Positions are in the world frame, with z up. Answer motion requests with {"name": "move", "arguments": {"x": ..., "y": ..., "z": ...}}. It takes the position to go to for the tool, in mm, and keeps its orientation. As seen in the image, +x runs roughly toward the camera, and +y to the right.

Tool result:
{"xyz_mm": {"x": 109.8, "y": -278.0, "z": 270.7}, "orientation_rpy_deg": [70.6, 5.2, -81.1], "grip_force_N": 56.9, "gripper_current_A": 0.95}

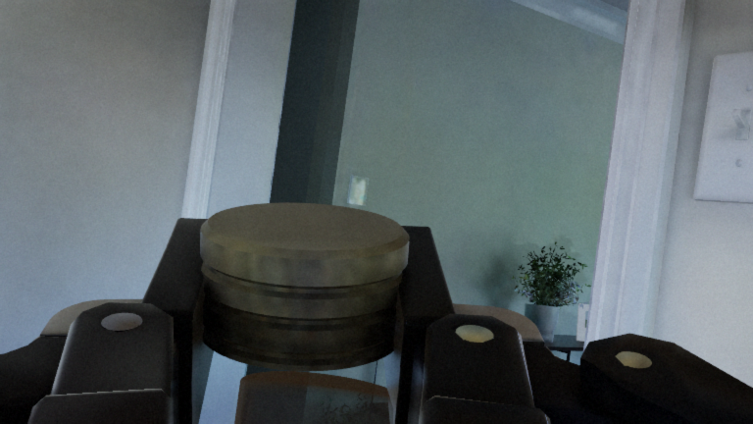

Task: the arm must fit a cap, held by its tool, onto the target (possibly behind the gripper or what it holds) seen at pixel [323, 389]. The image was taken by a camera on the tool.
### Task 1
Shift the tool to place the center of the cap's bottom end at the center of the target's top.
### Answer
{"name": "move", "arguments": {"x": 112.6, "y": -273.1, "z": 262.9}}
